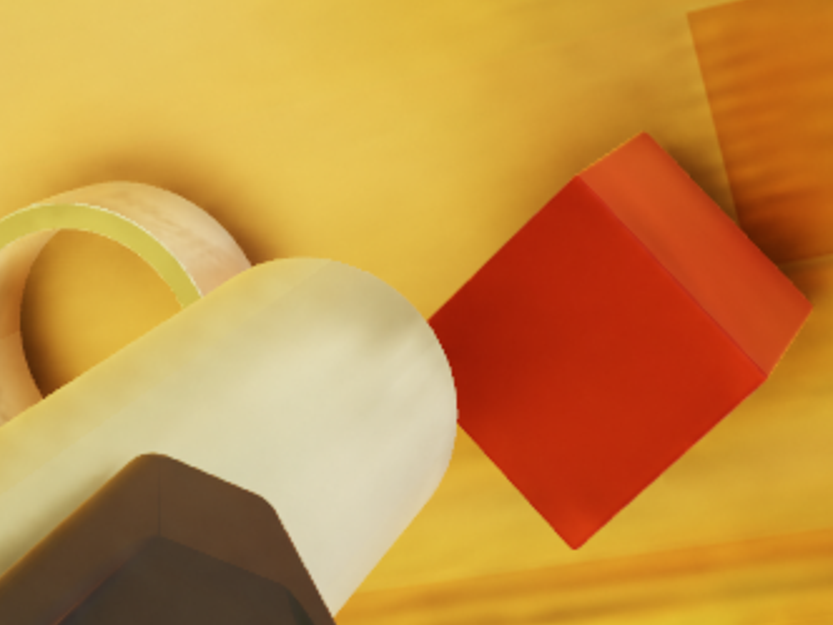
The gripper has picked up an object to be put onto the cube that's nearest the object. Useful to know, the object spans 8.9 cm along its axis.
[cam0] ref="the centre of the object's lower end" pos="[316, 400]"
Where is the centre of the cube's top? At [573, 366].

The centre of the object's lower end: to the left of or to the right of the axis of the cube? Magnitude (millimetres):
20 mm left
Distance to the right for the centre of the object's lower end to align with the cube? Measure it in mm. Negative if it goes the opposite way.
20
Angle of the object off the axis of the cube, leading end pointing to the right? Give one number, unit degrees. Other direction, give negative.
-4
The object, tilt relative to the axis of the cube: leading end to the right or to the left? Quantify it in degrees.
4° left
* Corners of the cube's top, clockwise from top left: [390, 353], [574, 172], [770, 380], [573, 556]
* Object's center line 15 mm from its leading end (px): [264, 446]
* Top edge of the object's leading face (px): [315, 254]
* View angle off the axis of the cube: 21°
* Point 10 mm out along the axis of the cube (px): [546, 391]
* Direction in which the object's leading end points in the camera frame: [0.29, -0.11, 0.95]
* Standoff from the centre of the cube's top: 21 mm
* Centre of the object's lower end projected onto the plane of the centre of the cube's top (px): [390, 349]
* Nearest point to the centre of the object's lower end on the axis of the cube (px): [514, 420]
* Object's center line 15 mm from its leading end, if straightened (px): [253, 443]
